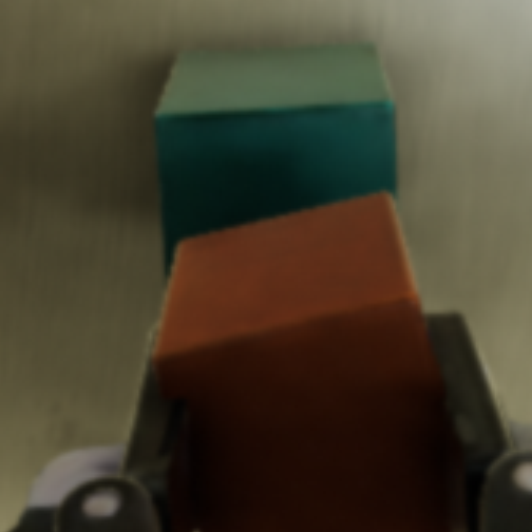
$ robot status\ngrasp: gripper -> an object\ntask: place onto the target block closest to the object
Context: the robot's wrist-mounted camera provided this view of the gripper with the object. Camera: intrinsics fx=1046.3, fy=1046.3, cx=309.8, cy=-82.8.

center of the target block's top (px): (280, 221)
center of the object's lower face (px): (307, 313)
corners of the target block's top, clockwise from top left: (151, 115), (395, 101), (404, 323), (167, 337)
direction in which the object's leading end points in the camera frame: [-0.03, -0.12, 0.99]
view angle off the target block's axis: 24°
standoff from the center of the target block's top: 32.9 mm
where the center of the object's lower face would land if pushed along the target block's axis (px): (304, 233)
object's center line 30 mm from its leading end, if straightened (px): (312, 414)
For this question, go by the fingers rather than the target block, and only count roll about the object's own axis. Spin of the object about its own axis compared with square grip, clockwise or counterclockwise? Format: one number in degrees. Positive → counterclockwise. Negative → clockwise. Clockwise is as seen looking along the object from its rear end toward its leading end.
11
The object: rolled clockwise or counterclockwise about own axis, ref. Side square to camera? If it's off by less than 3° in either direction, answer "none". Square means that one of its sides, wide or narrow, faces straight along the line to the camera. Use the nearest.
counterclockwise
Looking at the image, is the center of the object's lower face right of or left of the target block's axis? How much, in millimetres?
right, 5.1 mm
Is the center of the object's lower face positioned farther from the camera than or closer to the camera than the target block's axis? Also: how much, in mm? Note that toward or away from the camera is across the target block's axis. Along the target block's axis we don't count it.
farther, 2.9 mm
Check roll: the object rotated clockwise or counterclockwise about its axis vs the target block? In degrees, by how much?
counterclockwise, 10°
